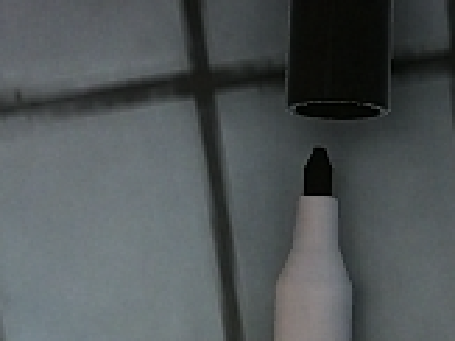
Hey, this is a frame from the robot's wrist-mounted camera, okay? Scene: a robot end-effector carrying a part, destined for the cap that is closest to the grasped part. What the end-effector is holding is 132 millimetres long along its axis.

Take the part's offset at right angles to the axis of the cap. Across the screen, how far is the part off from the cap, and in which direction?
2 mm to the left
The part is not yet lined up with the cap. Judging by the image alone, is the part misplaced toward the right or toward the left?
Toward the left
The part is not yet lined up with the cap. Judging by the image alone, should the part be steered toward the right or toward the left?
Toward the right
